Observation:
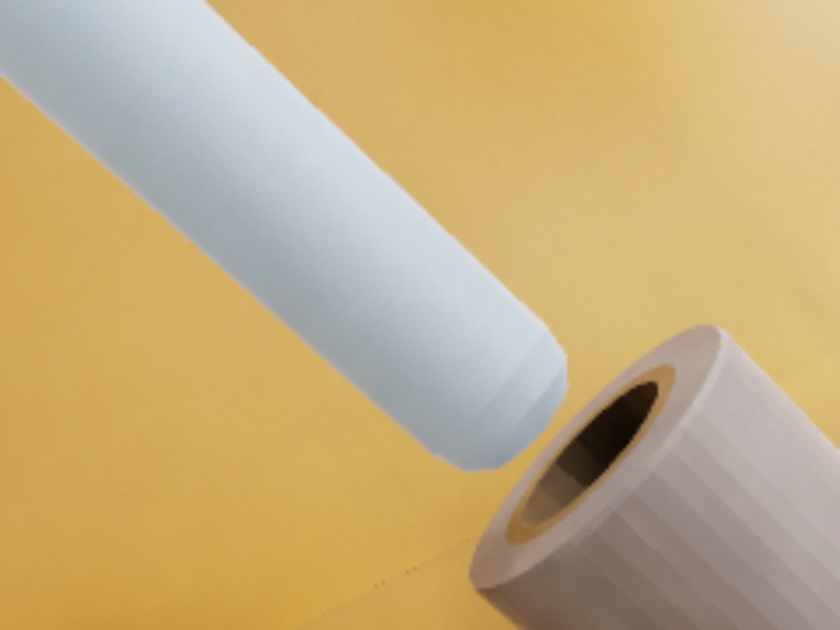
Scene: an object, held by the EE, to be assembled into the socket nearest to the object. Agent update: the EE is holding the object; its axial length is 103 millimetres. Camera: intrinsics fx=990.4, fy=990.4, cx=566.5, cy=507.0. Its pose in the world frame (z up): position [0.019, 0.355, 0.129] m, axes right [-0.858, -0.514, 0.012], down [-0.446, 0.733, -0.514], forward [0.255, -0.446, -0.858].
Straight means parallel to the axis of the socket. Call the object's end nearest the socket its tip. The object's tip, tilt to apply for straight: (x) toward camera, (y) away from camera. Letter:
y
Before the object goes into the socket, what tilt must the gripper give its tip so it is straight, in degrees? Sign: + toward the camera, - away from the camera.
-2°
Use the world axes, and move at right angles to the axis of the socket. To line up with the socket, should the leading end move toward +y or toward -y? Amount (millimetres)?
-y, 2 mm
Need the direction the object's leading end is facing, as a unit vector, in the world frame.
[-0.86, 0.01, -0.51]
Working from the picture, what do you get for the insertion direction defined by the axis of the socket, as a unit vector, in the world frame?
[-0.84, 0.00, -0.55]
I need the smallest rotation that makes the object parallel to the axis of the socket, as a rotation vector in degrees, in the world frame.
[0, -3, 0]
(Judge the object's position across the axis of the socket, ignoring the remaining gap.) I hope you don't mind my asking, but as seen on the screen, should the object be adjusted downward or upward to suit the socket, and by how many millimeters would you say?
Upward, 2 mm
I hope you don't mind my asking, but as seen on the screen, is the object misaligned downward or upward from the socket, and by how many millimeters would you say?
Downward, 2 mm
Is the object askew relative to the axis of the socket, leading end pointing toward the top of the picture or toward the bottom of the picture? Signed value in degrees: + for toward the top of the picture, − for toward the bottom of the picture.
1
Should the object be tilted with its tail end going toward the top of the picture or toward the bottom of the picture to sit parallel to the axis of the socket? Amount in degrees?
up, 1°
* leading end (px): [537, 435]
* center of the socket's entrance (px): [588, 452]
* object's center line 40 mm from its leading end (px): [120, 54]
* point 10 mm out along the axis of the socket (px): [499, 368]
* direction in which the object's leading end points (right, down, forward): [0.73, 0.65, 0.22]
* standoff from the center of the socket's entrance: 4 mm
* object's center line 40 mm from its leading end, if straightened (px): [118, 42]
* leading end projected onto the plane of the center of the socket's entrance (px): [576, 472]
